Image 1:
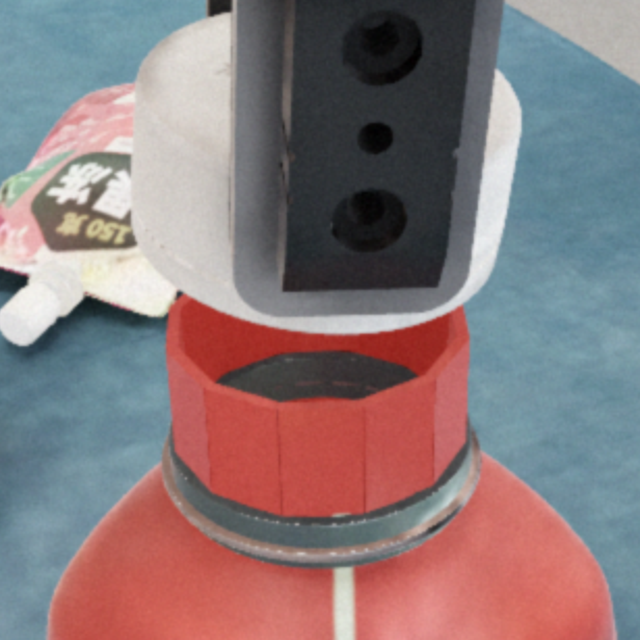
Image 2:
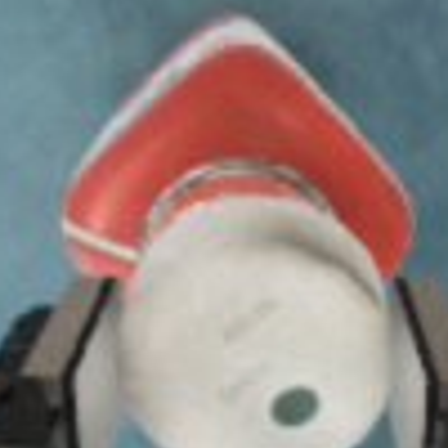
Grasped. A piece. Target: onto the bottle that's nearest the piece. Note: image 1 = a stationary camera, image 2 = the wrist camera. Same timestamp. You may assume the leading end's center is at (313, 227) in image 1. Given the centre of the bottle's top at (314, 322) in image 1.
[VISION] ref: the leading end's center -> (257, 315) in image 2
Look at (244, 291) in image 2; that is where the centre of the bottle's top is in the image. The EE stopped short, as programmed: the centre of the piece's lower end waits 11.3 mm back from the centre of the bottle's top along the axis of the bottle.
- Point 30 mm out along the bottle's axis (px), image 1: (308, 76)
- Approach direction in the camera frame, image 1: [0.07, 0.83, 0.56]
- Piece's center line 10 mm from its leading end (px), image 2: (256, 345)
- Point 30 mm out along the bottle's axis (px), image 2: (251, 358)
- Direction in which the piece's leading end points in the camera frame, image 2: [-0.01, -0.26, 0.97]
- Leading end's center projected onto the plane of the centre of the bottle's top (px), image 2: (254, 292)
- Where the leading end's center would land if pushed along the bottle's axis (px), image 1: (315, 314)
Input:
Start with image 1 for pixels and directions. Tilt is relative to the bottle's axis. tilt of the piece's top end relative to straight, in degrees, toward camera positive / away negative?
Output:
+3.1°
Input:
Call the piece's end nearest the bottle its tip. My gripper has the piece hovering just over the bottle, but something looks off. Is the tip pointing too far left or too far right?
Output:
Too far left.
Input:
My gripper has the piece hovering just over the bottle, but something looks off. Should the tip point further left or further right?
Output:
Further right.
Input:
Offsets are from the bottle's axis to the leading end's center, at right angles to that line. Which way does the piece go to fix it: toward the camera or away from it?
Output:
Toward the camera, 1.6 mm.
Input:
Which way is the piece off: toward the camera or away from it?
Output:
Away from the camera, 1.6 mm.
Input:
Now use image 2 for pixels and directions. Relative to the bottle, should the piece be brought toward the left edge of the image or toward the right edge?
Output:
It should be brought toward the left edge.
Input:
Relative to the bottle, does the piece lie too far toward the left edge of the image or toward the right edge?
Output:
It lies too far toward the right edge.
